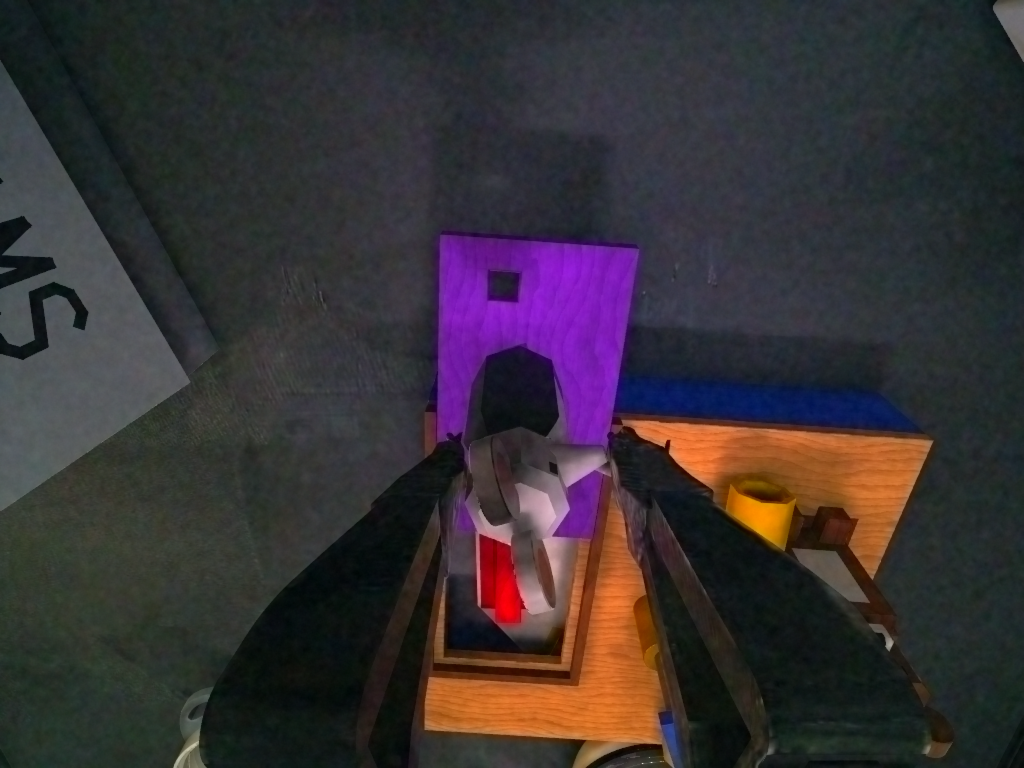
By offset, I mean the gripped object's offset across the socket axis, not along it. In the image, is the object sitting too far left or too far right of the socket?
Right
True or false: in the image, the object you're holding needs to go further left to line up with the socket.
True
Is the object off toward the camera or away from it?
away
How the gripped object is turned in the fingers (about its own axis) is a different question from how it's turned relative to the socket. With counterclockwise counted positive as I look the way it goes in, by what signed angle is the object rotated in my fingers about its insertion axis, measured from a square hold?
18°
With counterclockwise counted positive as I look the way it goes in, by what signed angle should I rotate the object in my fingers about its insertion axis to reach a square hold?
-18°
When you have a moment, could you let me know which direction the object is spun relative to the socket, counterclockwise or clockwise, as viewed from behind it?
Counterclockwise
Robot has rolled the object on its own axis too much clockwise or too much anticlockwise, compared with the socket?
anticlockwise
